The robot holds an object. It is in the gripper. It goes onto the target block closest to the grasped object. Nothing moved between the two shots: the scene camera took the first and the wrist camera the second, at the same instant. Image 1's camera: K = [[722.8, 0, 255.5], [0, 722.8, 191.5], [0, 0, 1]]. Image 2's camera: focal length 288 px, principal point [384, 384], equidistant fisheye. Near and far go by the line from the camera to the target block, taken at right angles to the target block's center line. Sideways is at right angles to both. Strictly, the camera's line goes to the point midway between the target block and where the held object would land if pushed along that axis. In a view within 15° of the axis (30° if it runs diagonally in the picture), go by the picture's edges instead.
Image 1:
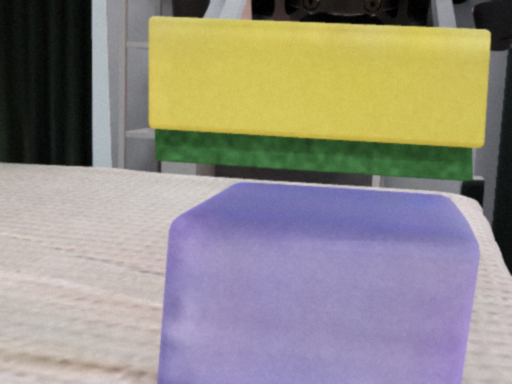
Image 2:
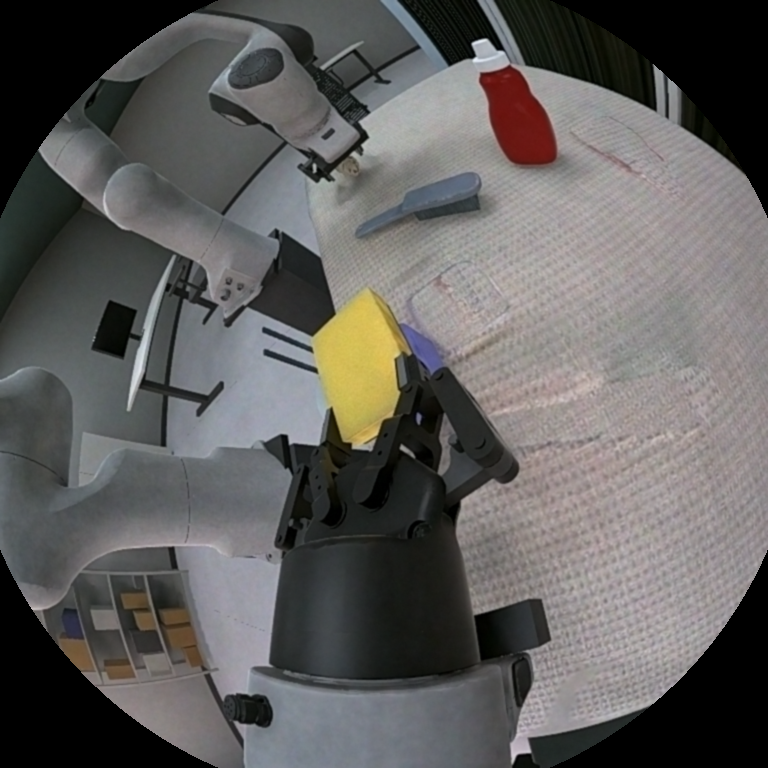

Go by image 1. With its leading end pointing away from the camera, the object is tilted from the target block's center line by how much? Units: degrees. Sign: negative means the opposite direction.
1
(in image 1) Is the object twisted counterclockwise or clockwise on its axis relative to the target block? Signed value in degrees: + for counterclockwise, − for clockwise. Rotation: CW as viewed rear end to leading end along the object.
3
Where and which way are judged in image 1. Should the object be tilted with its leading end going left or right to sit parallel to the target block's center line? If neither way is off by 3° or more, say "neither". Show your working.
Leading end at [323, 145]
20 mm back along its center line: [327, 70]
If it were straight, that would be at [326, 70]
The difference has a component of 0.8 px right
At about 3.77 px/mm, that's 0.8 / 3.77 = 0.2 mm
Its rear end leans asin(0.2 / 20) = 1° that way, so its leading end points left
So: neither
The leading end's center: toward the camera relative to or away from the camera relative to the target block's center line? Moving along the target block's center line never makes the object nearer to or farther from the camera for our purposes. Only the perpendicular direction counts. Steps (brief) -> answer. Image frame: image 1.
Image 1: leading end at [323, 145], target block at [333, 203]
Image 2: leading end at [377, 370], target block at [382, 373]
Let g be the gap along the axis, d the offset away from image 1's camera, and s the offset to the right in image 1
s ≈ -3.5 mm
In image 1 it looks 15.4 mm out along the axis: 0.99 g + 0.17 d = 15.4
In image 2 it looks 4.5 mm out along the axis: 0.62 g - 0.65 d + 0.43 s = 4.5
Solving: g = 14.7 mm, d = 4.8 mm
So: Away
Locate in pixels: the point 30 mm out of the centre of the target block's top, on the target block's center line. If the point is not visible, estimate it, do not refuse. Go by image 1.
[339, 89]
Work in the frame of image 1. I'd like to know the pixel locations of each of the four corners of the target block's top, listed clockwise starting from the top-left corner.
[170, 216], [236, 178], [456, 193], [478, 240]
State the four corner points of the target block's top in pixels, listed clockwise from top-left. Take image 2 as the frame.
[343, 362], [400, 320], [431, 387], [363, 427]
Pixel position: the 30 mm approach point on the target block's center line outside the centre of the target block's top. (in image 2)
[359, 363]
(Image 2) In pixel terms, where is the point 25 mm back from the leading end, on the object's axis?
[356, 361]
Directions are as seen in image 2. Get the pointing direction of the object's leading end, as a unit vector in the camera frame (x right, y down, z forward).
[0.58, 0.24, 0.78]
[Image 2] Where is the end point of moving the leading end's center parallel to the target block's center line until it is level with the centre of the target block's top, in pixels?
[387, 375]
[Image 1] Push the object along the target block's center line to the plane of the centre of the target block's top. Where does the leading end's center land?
[320, 199]
